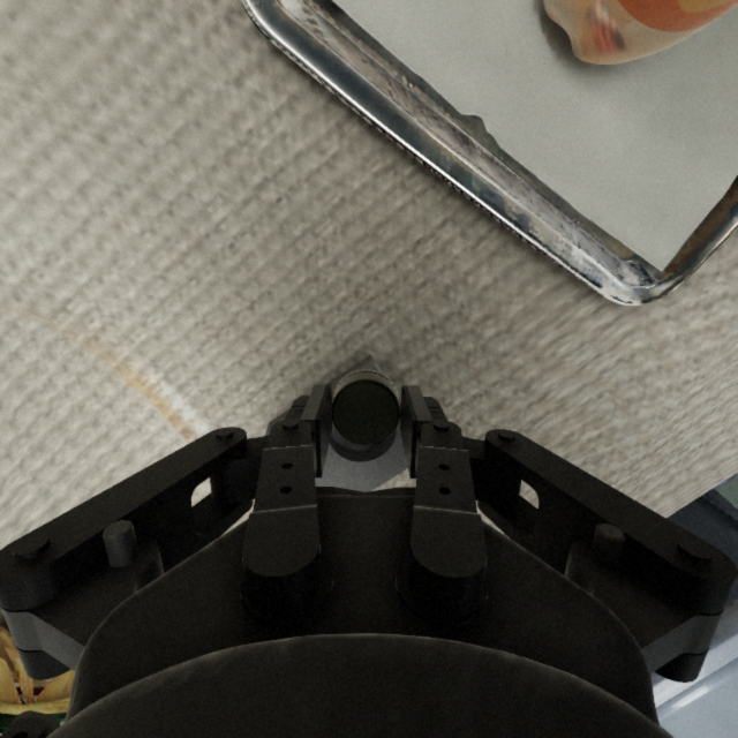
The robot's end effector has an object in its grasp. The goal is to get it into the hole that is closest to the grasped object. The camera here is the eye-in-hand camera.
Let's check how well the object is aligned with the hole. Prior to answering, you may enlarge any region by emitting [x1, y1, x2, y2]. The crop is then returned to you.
[250, 250, 510, 510]
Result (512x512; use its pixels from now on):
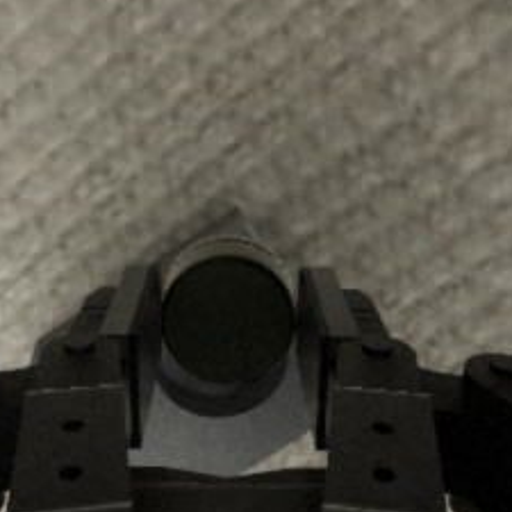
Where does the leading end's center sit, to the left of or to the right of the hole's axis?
right
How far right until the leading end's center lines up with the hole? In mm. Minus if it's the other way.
-5.0
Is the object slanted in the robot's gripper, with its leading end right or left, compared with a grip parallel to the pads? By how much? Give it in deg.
0 degrees
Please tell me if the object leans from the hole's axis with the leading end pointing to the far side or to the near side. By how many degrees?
far side, 8 degrees
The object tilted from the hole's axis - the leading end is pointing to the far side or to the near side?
far side
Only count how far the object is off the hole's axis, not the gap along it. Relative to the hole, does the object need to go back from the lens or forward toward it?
Back from the lens, 21.6 mm.
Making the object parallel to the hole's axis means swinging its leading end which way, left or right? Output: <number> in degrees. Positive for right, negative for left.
-5
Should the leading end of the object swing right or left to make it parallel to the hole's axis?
left
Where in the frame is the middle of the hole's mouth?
(221, 359)
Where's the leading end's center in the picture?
(228, 297)
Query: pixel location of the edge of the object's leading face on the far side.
(240, 357)
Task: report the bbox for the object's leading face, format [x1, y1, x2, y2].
[163, 234, 293, 358]
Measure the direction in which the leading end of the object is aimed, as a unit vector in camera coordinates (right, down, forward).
[0.00, -0.23, 0.97]
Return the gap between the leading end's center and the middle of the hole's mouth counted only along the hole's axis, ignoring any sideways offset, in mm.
9.3 mm
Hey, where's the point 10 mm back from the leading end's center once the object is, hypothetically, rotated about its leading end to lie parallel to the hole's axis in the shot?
(233, 316)
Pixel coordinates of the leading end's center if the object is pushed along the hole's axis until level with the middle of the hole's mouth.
(224, 282)
